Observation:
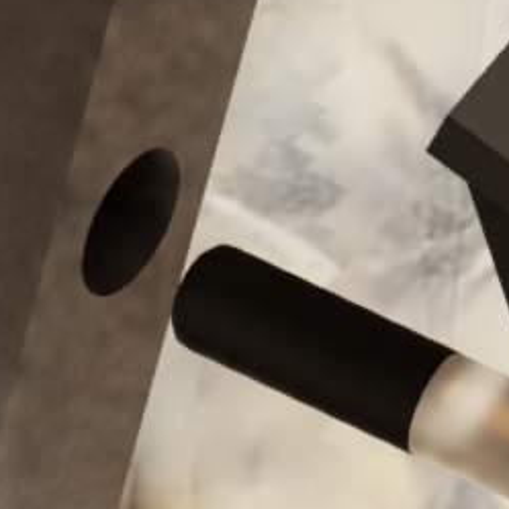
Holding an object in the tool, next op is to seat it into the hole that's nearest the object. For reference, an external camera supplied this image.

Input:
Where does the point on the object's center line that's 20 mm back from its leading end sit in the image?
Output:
[352, 364]
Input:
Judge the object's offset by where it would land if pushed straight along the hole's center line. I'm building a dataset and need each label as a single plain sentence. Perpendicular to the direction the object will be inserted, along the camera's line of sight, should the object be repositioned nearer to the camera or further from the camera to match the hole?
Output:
It should be repositioned further from the camera.
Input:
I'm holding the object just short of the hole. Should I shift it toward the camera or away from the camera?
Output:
I should shift it away from the camera.
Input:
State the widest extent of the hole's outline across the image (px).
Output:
163
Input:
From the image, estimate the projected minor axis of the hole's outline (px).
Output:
71
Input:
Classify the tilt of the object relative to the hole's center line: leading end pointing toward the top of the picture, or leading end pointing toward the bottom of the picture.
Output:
Down
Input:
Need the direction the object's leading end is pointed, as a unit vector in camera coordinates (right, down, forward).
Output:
[-0.86, -0.39, 0.32]
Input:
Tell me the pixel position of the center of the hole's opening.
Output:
[131, 222]
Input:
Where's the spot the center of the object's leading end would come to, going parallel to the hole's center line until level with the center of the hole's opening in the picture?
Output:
[109, 246]
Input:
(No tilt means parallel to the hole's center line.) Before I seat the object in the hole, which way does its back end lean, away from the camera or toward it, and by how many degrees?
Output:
Away from the camera, by 4 degrees.
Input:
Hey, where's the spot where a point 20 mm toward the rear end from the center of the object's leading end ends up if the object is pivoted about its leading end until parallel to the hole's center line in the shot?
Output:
[345, 366]
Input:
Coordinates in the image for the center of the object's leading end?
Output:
[194, 289]
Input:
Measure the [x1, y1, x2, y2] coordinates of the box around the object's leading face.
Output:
[164, 239, 223, 339]
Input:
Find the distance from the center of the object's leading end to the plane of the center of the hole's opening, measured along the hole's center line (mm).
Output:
12
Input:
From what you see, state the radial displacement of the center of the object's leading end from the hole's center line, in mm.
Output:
4
